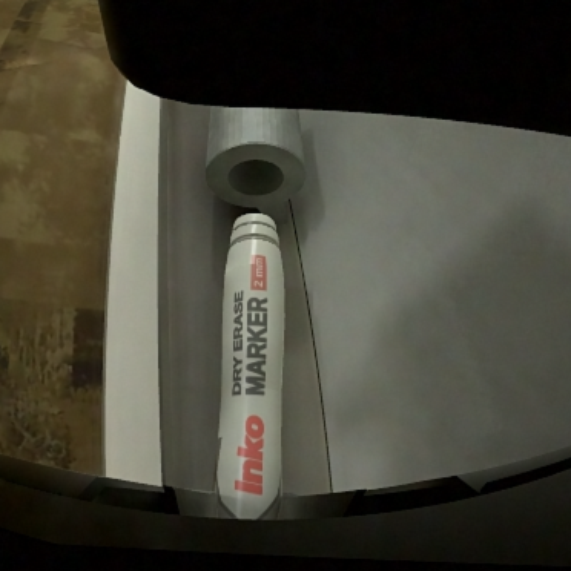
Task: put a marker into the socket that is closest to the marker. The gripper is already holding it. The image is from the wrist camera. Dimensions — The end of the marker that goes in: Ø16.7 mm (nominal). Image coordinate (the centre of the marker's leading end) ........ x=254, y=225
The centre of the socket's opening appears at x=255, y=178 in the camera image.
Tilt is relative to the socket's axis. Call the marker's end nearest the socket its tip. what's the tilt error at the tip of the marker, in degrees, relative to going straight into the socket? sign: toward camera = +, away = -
-4°
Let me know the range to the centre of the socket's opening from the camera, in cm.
14.0 cm
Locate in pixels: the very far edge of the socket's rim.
x=255, y=195
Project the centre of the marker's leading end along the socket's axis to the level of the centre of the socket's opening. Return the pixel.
x=254, y=177
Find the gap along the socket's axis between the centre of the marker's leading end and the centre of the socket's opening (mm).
19.5
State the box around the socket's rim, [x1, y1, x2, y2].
[227, 159, 283, 195]
